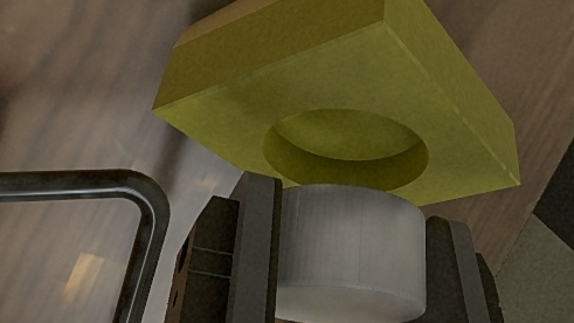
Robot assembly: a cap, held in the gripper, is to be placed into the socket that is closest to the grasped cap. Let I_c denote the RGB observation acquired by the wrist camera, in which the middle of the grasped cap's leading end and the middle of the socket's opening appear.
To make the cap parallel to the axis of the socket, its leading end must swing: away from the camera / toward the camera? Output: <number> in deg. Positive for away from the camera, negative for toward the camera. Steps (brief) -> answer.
Leading end at (339, 217)
10 mm back along its center line: (335, 264)
If it were straight, that would be at (334, 263)
The difference has a component of 1.4 px away from the camera
At about 1.74 px/mm, that's 1.4 / 1.74 = 0.8 mm
Its back end leans asin(0.8 / 10) = 5° that way, so its leading end points toward the camera
=> 5
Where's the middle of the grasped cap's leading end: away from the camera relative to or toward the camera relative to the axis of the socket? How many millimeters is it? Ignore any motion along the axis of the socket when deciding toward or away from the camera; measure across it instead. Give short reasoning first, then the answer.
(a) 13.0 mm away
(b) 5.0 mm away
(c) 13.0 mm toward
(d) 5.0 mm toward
Leading end at (339, 217), socket at (345, 156)
Gap along the axis ≈ 22.6 mm
Pushed straight in, it lands at (347, 128)
Its miss has a component of 27.6 px toward the camera
Scale that way ≈ 2.12 px/mm
Offset = 27.6 / 2.12 = 13.0 mm
=> c
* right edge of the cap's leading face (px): (424, 223)
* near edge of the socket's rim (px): (349, 109)
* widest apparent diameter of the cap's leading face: 172 px
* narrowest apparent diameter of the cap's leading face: 60 px
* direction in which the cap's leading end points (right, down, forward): [0.05, -0.84, 0.55]
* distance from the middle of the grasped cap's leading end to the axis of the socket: 13.1 mm
